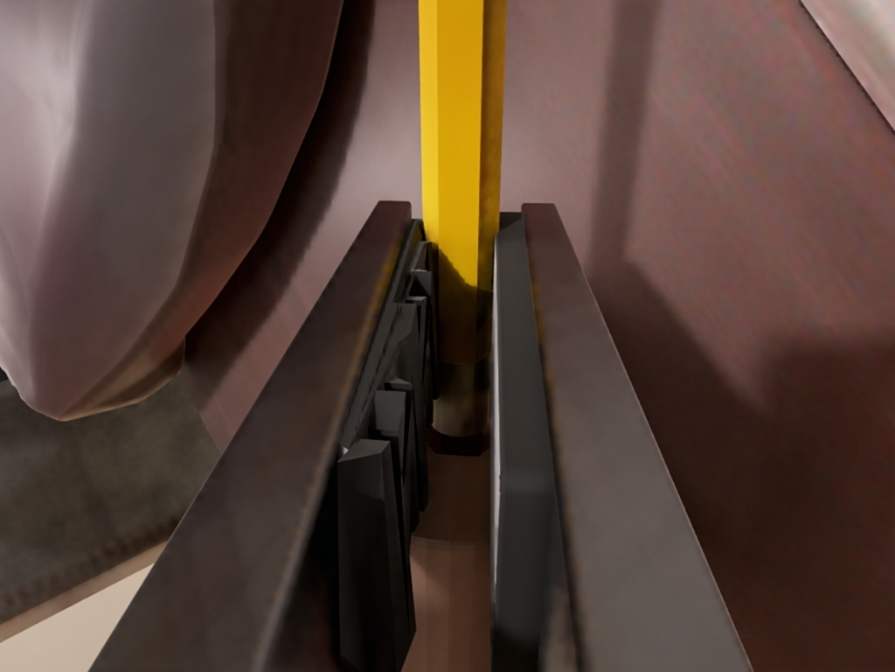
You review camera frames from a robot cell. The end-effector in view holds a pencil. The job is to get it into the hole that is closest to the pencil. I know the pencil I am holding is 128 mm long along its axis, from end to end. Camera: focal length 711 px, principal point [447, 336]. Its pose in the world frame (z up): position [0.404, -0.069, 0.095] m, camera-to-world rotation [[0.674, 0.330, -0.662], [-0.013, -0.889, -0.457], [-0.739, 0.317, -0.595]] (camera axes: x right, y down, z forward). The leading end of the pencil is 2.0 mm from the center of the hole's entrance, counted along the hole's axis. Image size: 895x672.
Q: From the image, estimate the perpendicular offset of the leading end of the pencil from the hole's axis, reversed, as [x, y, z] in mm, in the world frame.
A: [0.1, 0.0, -0.1]
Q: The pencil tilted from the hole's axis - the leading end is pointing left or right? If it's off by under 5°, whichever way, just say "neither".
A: neither
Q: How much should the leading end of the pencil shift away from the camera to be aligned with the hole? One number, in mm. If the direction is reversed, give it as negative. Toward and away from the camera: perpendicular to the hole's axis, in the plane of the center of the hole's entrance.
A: 0.1
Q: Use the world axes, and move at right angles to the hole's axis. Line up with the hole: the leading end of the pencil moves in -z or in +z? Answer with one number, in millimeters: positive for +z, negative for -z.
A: -0.1
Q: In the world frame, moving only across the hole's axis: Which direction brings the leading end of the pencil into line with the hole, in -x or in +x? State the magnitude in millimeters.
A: +x, 0.1 mm
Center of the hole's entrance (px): [460, 431]
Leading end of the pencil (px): [459, 418]
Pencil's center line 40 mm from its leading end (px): [462, 72]
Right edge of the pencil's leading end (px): [488, 419]
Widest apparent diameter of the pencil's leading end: 58 px
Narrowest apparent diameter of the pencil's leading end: 34 px
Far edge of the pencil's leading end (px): [459, 402]
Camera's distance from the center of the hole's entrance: 8.9 cm
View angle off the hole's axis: 54°
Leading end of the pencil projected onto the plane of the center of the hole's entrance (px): [458, 431]
